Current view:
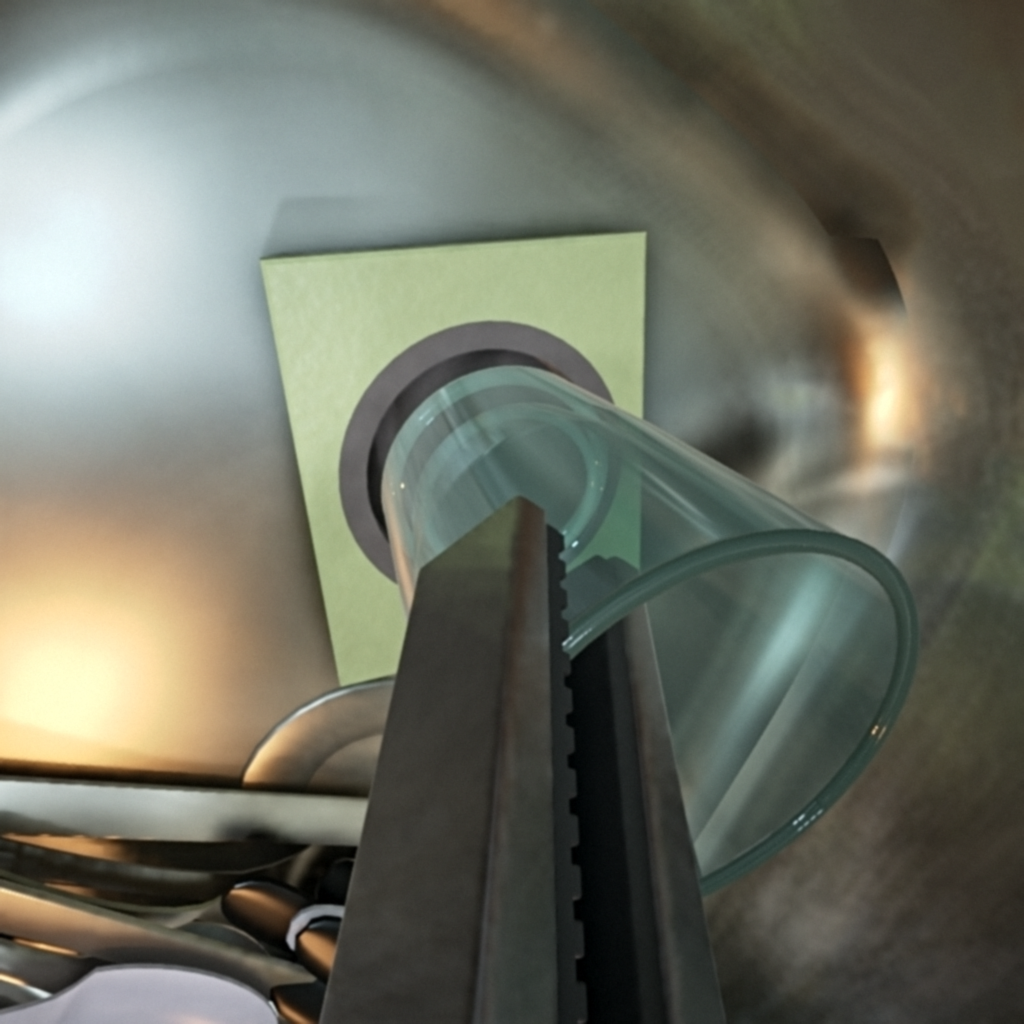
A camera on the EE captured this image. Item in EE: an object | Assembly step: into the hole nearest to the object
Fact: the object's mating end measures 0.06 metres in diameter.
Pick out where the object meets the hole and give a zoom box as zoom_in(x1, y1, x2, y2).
zoom_in(290, 180, 890, 780)
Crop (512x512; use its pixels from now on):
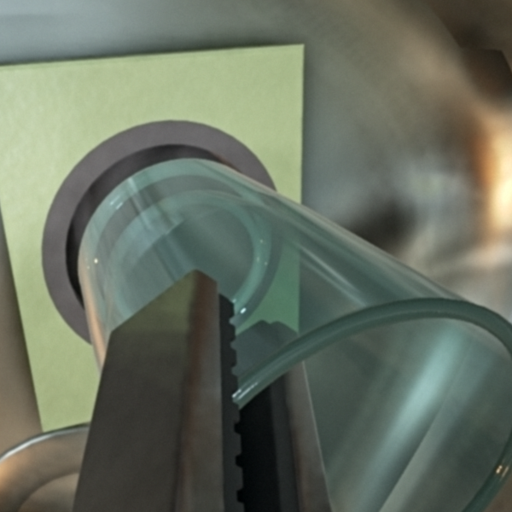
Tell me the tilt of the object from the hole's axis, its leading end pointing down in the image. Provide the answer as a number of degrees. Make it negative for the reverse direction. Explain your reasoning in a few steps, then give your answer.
Leading end at [177, 254]
50 mm back along its center line: [249, 351]
If it were straight, that would be at [248, 326]
The difference has a component of 26.8 px down in the image
At about 4.08 px/mm, that's 26.8 / 4.08 = 6.6 mm
Its back end leans asin(6.6 / 50) = 8° that way, so its leading end points up in the image
=> -8
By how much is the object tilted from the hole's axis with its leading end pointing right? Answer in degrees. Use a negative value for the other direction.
-1
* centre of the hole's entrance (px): [170, 249]
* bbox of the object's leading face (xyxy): [78, 157, 266, 337]
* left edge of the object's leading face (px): [78, 266]
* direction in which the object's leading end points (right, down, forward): [-0.34, -0.47, 0.81]
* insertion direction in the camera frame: [-0.33, -0.35, 0.88]
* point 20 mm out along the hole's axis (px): [193, 272]
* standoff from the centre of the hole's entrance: 4.6 mm
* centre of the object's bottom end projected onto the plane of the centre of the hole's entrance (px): [172, 249]
